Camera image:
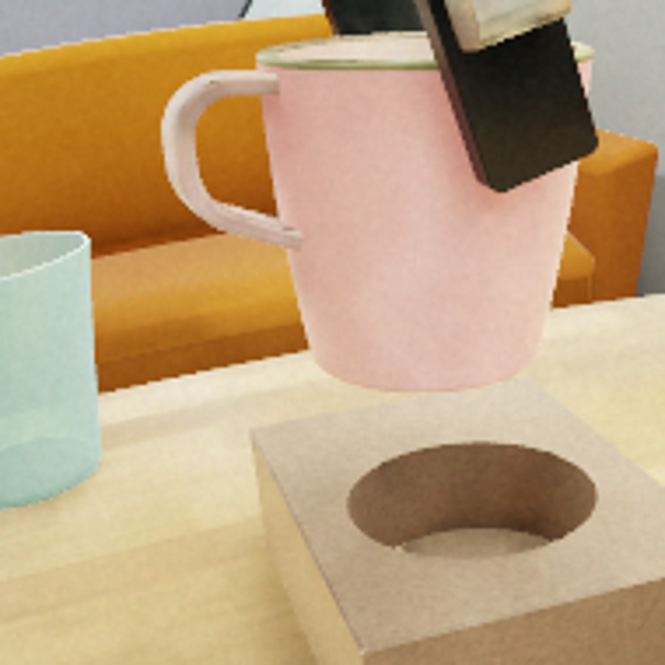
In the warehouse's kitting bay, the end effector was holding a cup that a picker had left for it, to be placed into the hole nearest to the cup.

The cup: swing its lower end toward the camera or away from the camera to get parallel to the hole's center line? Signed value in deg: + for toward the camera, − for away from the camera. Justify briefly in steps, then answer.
If it were straight, the cup would be seen about 71° from end-on
It's seen about 68° from end-on
Its rear end leans 71 - 68 = 3° toward the camera, so its lower end points away from the camera
Answer: 3

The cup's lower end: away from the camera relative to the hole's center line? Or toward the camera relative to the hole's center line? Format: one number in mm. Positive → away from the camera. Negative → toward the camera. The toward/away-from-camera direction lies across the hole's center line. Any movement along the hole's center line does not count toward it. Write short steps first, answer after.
Lower end at (425, 350), hole at (471, 494)
Gap along the axis ≈ 40.1 mm
Pushed straight in, it lands at (434, 512)
Its miss has a component of 16.2 px toward the camera
Scale that way ≈ 1.96 px/mm
Offset = 16.2 / 1.96 = 8.3 mm
Answer: -8.3

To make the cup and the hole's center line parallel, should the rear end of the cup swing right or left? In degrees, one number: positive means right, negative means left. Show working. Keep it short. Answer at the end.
Lower end at (425, 350)
50 mm back along its center line: (424, 123)
If it were straight, that would be at (416, 122)
The difference has a component of 8.1 px right
At about 4.98 px/mm, that's 8.1 / 4.98 = 1.6 mm
Its rear end leans asin(1.6 / 50) = 2° that way, so its lower end points left
Answer: -2

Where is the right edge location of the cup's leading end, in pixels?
(539, 349)

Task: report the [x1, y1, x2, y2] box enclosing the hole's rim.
[346, 442, 597, 558]
